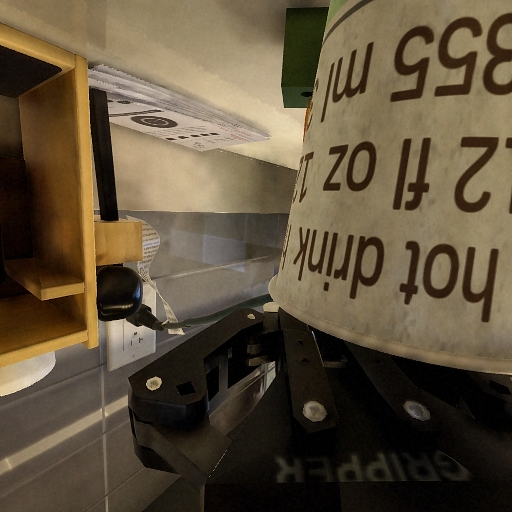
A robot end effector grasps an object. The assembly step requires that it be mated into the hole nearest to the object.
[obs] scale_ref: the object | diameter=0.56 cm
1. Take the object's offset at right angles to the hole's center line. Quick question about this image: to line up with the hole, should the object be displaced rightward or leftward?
It should be displaced leftward.

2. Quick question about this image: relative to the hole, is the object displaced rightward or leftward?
It's displaced rightward.

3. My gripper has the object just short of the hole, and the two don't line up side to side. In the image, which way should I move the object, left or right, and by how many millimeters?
Left, 3 mm

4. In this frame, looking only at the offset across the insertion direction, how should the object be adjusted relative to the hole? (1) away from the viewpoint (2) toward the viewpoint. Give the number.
1
